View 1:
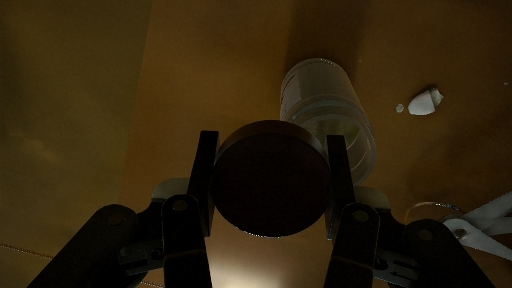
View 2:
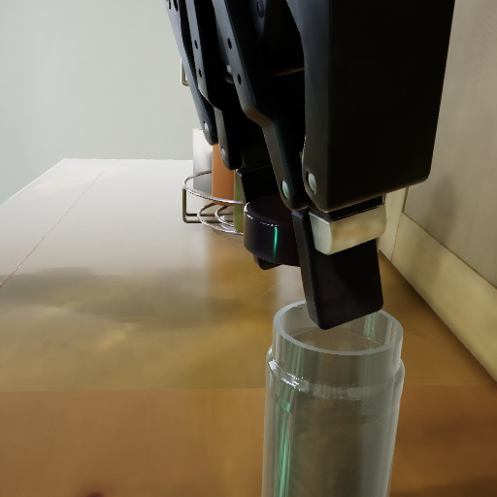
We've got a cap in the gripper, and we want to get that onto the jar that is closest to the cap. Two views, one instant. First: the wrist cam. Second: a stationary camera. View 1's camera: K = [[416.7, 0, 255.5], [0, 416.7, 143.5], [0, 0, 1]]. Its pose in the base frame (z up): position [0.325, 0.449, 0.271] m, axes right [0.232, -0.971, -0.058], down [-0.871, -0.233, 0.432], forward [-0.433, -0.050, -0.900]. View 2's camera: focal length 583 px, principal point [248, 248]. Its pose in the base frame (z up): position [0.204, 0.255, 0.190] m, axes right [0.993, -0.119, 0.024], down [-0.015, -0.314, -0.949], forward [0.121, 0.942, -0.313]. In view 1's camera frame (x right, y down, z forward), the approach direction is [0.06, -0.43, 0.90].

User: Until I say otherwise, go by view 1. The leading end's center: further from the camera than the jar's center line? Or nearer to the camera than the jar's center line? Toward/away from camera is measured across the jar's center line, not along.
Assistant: nearer

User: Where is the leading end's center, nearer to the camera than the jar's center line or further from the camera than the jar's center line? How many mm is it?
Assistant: nearer, 4.7 mm

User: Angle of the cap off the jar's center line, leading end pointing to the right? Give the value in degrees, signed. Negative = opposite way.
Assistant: -1

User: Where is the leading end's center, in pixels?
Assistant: [271, 172]

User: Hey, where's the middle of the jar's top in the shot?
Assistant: [329, 156]

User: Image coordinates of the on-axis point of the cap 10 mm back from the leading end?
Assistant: [271, 186]

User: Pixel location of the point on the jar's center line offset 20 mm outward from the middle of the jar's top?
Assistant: [335, 181]

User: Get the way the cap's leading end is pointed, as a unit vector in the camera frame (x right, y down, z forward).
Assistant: [0.04, -0.45, 0.89]

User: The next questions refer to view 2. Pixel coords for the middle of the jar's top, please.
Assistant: [337, 324]

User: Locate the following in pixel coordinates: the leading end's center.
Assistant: [310, 244]

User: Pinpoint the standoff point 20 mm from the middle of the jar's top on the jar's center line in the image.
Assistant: [342, 261]

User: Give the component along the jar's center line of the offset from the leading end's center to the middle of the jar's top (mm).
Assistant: 17.5 mm

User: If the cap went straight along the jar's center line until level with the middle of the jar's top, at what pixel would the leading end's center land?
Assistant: [307, 293]

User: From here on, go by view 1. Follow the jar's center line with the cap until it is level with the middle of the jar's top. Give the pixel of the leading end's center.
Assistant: [272, 151]

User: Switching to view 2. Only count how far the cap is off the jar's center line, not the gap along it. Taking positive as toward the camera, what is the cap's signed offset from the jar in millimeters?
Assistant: -22.0 mm

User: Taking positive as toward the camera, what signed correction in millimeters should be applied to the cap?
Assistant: +22.0 mm

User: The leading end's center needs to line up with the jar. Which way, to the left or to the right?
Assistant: right
